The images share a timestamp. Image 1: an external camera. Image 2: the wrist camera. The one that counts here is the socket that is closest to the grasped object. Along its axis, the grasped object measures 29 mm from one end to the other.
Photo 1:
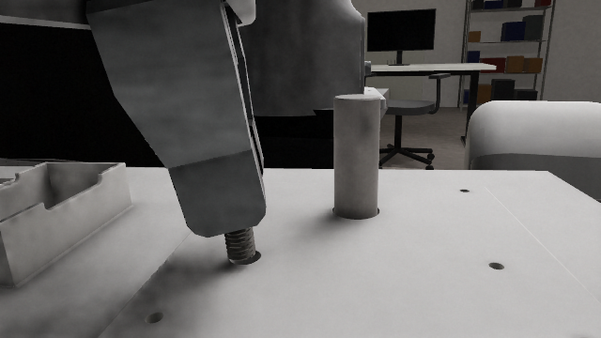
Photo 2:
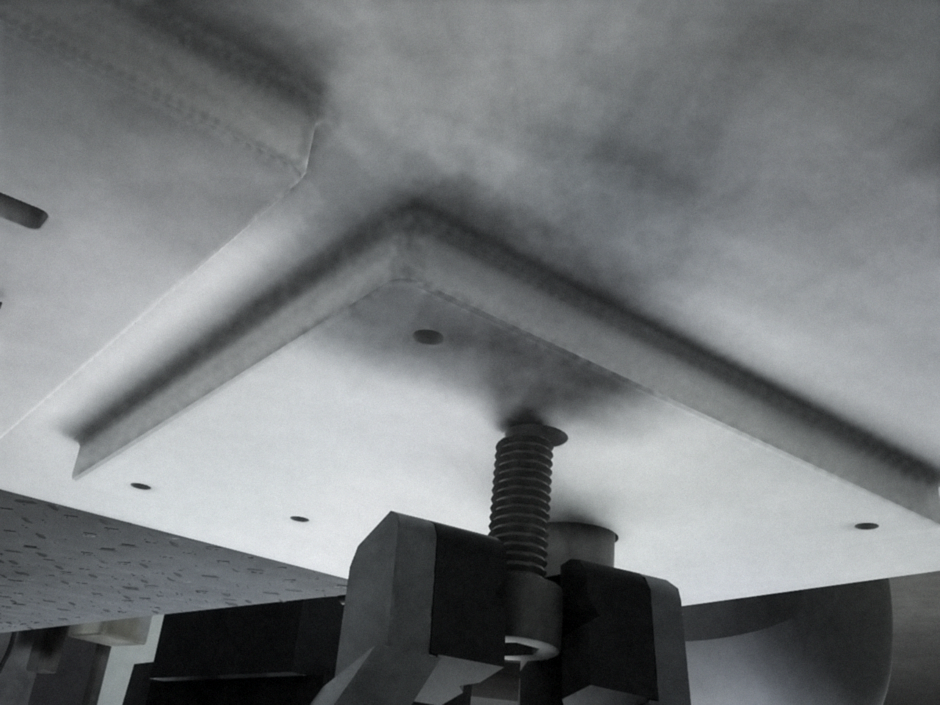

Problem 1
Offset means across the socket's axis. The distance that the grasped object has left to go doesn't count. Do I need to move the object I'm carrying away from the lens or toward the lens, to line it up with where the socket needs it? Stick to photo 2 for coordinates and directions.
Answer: I need to move it away from the lens.

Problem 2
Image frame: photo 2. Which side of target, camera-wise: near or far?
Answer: Near.

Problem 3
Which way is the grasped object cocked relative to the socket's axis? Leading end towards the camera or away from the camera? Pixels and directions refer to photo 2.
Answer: Away

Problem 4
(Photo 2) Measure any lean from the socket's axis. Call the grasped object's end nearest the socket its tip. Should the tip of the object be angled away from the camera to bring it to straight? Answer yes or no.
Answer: no
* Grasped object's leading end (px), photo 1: (241,254)
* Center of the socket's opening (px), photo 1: (245,256)
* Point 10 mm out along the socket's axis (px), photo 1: (243,224)
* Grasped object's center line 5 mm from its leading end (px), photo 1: (239,238)
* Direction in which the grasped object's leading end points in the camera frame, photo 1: [0.08, 0.95, 0.31]
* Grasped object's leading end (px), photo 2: (524,444)
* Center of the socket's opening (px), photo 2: (536,436)
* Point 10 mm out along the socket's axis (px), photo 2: (531,503)
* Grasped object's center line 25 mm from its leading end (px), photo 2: (512,621)
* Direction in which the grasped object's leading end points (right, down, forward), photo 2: [0.09, -0.86, 0.50]
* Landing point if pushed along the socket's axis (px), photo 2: (525,431)
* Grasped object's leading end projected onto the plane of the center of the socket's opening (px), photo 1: (242,260)
